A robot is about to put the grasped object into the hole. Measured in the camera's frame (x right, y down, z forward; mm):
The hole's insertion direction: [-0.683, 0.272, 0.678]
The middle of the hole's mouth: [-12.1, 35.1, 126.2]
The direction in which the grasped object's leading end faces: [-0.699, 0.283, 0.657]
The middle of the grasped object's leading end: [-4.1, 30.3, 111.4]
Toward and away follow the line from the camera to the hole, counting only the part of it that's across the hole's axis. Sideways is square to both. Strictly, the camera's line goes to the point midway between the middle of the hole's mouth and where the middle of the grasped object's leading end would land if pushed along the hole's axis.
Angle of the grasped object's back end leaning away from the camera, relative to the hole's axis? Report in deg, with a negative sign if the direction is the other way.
1.4
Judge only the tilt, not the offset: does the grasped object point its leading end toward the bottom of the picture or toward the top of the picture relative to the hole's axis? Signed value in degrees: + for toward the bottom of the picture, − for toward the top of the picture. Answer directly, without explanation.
0.8
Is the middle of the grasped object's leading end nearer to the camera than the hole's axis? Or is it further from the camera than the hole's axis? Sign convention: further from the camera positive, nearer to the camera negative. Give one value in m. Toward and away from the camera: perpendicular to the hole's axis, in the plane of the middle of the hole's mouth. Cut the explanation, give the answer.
-0.0049
